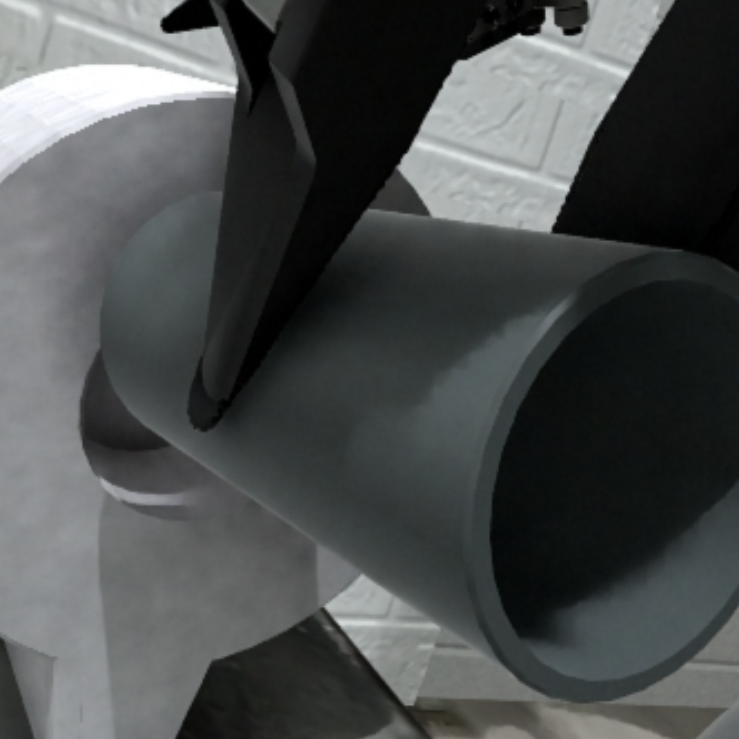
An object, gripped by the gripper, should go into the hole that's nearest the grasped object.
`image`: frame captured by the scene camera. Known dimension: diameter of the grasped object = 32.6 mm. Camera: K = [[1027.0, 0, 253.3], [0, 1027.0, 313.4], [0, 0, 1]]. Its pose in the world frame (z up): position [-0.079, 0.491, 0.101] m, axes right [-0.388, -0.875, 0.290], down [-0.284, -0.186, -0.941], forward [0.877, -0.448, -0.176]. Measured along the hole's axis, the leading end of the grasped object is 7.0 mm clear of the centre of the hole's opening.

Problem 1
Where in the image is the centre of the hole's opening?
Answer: (205, 404)
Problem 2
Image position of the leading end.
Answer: (220, 319)
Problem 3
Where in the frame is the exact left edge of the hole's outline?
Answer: (78, 424)
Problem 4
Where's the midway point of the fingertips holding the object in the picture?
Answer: (346, 434)
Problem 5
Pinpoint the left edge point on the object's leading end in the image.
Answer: (98, 338)
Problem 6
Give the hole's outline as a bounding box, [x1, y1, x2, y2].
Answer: [79, 280, 320, 521]
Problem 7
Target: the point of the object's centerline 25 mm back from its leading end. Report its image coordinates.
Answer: (324, 359)
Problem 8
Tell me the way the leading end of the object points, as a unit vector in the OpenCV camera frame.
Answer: [-0.47, -0.16, 0.87]
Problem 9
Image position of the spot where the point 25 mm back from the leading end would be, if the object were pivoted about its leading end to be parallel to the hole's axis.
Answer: (305, 388)
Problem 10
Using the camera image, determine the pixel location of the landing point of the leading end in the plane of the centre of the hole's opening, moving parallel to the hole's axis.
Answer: (201, 304)
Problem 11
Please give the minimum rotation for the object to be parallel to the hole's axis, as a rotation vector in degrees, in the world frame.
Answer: [0, -8, -3]
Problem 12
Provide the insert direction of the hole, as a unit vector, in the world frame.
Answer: [1.00, 0.00, 0.00]
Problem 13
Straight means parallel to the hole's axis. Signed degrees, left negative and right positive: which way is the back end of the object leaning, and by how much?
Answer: +5°
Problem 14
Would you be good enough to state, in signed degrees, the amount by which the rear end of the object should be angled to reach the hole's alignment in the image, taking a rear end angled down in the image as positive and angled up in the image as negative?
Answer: +6°
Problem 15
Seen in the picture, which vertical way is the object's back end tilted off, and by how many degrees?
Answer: Up, 6°
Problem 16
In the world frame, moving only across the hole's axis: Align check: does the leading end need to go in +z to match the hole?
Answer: No
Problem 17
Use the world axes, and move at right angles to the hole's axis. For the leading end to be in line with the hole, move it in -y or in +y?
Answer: -y
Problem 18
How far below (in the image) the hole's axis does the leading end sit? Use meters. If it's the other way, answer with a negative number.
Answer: -0.0144
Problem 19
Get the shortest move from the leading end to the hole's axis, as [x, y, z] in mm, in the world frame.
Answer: [0.0, -4.9, -13.6]
